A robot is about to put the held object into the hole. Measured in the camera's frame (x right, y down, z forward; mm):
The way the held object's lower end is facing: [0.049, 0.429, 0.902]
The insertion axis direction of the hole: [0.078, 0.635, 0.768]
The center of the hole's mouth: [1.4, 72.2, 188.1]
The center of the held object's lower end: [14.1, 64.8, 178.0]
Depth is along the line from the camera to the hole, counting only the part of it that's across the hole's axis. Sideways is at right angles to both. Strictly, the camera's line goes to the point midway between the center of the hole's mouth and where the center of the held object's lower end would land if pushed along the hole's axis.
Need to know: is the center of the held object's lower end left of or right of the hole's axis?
right

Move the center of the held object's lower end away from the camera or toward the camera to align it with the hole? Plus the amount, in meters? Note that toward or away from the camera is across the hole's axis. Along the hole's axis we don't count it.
away, 0.0021 m

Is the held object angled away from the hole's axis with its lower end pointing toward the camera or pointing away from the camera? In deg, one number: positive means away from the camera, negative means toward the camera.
14
